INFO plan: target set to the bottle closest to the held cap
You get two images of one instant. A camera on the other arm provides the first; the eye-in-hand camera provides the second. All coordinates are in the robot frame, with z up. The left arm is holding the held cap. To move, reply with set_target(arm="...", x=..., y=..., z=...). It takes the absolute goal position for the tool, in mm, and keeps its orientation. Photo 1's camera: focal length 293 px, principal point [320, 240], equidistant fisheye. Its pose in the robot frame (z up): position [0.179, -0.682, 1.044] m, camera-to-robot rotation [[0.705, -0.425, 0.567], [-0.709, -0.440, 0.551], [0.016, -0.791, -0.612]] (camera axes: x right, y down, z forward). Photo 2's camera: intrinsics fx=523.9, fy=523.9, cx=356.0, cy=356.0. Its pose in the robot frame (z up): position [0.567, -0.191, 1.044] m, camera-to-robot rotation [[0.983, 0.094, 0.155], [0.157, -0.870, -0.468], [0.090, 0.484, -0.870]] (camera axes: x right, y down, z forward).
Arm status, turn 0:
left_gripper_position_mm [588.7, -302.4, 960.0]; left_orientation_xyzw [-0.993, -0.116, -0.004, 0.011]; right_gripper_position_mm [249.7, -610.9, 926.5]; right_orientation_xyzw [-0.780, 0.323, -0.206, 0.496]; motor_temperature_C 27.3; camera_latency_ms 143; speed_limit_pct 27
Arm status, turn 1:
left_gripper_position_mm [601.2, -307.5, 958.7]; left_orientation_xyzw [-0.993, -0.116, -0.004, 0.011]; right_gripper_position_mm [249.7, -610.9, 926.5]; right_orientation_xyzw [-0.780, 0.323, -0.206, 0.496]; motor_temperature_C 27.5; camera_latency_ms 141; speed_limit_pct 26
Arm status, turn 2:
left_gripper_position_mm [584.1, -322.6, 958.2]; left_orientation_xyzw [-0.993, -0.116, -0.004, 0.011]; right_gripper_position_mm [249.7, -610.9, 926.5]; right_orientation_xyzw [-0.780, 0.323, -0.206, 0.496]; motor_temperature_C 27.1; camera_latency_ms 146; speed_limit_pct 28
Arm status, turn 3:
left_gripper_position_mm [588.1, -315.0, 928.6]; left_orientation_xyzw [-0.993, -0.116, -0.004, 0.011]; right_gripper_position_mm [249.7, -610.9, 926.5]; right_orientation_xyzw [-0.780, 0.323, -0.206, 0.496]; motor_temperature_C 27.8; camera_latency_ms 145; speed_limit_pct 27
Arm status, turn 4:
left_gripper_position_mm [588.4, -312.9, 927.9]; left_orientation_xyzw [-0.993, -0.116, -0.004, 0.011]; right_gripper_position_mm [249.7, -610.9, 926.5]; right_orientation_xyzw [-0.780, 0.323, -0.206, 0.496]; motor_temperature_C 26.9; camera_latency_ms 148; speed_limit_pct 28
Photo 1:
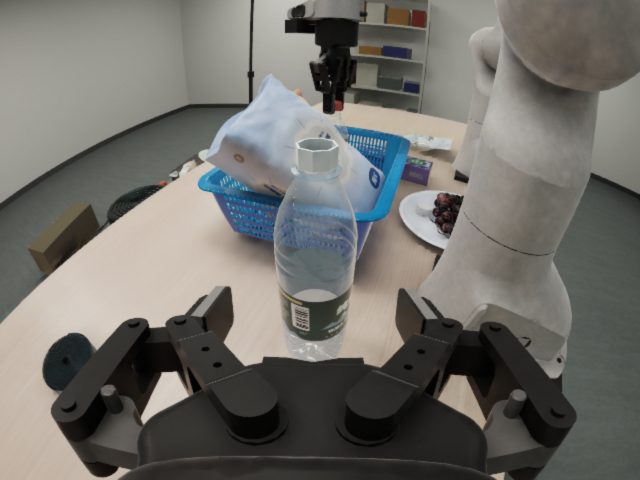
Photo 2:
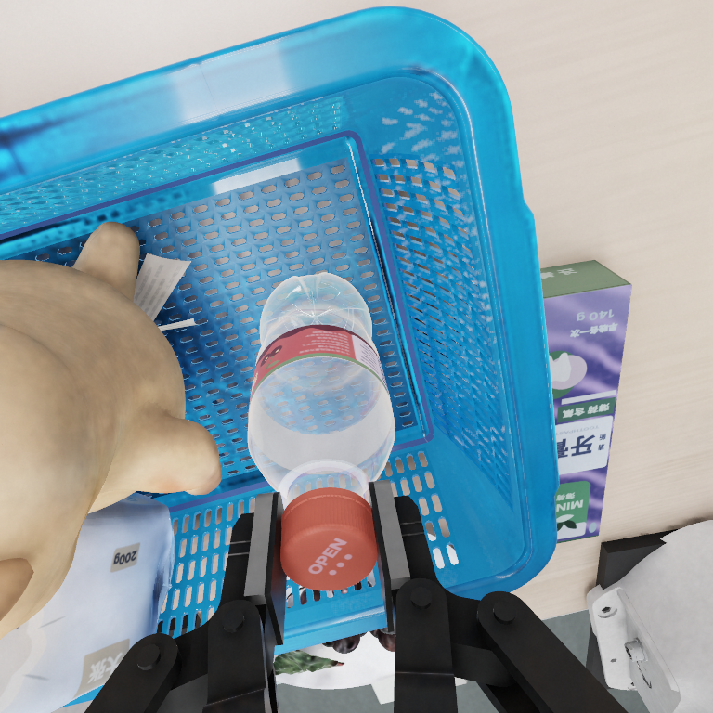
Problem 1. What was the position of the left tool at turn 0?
[588.7, -302.4, 960.0]
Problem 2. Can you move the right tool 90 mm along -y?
set_target(arm="right", x=249.7, y=-700.9, z=926.5)
